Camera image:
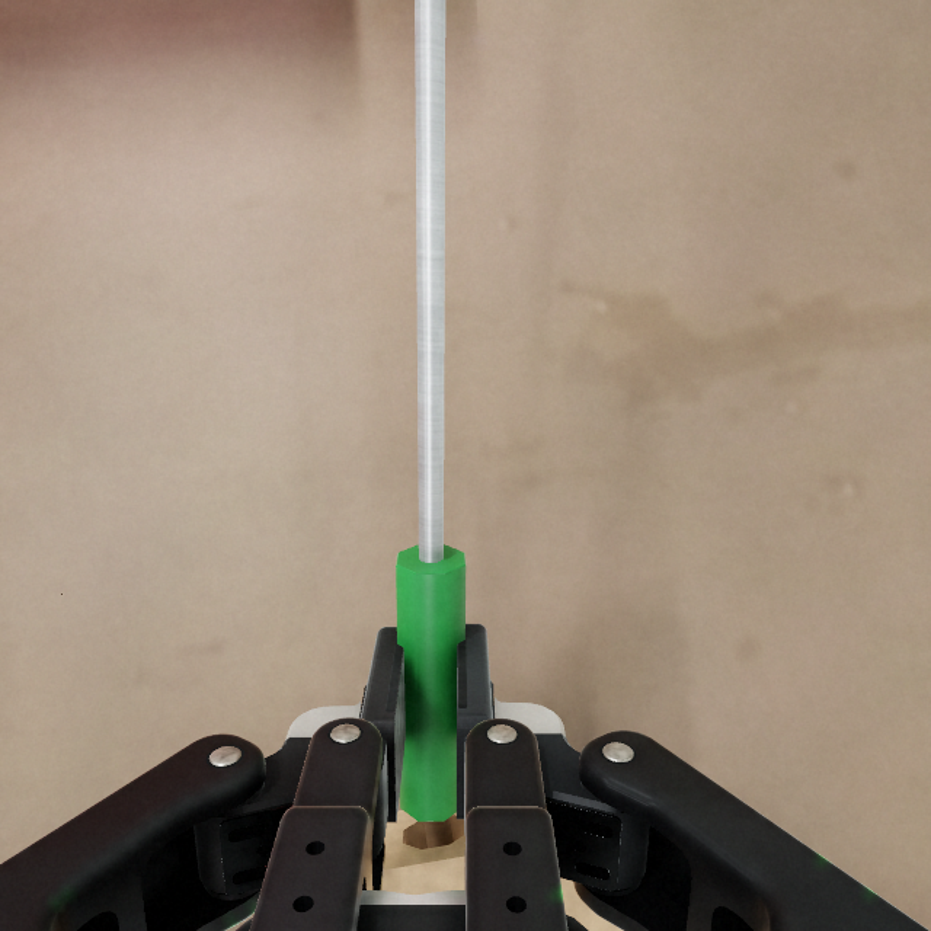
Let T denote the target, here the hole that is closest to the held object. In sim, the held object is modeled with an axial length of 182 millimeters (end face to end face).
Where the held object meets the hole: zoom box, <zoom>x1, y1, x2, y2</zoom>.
<zoom>290, 610, 600, 920</zoom>
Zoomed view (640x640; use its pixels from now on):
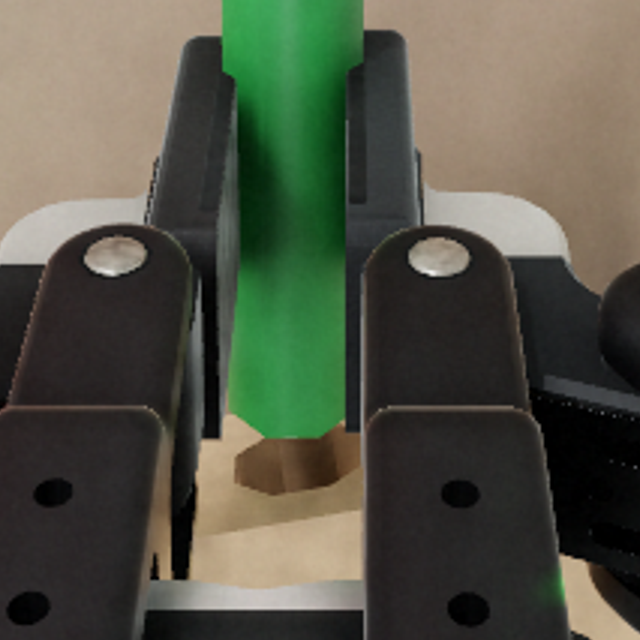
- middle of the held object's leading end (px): [293, 393]
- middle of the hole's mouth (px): [302, 457]
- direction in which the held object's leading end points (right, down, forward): [-0.01, 0.95, 0.32]
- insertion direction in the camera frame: [0.16, 0.99, 0.03]
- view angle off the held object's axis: 49.2 deg
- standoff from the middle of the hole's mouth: 9.0 mm
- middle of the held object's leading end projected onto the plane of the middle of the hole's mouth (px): [306, 473]
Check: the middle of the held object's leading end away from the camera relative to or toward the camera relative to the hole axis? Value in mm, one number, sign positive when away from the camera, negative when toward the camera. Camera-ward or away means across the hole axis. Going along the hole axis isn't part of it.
-4.0
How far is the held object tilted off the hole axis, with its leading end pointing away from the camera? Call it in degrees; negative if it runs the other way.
17.9
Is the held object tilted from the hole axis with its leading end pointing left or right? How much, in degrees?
7.4 deg left
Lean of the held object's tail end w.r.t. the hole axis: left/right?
right
